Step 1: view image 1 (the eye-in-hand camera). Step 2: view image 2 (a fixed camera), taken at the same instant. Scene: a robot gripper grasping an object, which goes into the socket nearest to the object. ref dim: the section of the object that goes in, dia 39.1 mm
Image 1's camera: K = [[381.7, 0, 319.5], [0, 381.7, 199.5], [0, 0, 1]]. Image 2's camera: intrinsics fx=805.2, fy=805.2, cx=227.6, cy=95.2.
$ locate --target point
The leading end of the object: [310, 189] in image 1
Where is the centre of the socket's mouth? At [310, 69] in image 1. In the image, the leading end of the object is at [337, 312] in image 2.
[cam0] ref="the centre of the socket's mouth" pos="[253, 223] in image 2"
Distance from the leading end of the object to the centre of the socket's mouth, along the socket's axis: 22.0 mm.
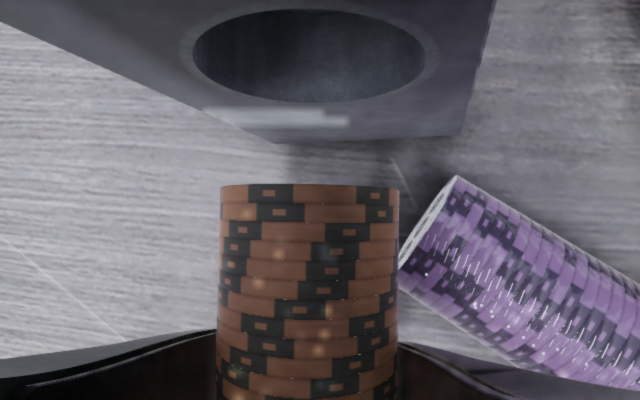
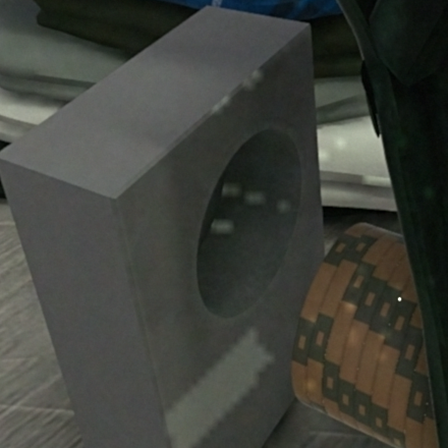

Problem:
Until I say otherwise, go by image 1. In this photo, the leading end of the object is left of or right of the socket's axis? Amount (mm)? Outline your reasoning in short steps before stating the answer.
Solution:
Leading end at [310, 189], socket at [310, 69]
Gap along the axis ≈ 22.0 mm
Pushed straight in, it lands at [311, 92]
Its miss has a component of 1.7 px right
Scale that way ≈ 4.79 px/mm
Offset = 1.7 / 4.79 = 0.4 mm
Answer: 0.4 mm right
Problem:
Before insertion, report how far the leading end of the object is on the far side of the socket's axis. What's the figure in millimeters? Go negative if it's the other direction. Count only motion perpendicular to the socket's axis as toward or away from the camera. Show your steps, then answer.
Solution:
Image 1: leading end at [310, 189], socket at [310, 69]
Image 2: leading end at [337, 312], socket at [253, 223]
Let g be the gap along the axis, d the offset away from image 1's camera, and s the offset to the right in image 1
s ≈ 0.4 mm
In image 1 it looks 25.5 mm out along the axis: 0.93 g + 0.36 d = 25.5
In image 2 it looks 12.0 mm across the axis (down is positive): 0.89 d - 0.45 s = 12.0
Solving: g = 22.1 mm, d = 13.7 mm
Answer: 13.7
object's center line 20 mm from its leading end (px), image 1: [308, 279]
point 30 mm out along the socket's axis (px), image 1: [308, 227]
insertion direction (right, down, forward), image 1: [0.01, -1.00, 0.04]
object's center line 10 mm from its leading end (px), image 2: [381, 330]
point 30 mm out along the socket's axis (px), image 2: [380, 266]
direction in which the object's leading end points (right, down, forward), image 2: [-0.82, -0.22, 0.52]
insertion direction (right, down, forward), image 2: [-0.83, -0.20, 0.52]
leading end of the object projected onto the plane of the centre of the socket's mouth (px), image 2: [249, 278]
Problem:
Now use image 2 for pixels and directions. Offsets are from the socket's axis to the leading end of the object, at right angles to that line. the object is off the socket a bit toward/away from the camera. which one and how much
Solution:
away, 6.8 mm
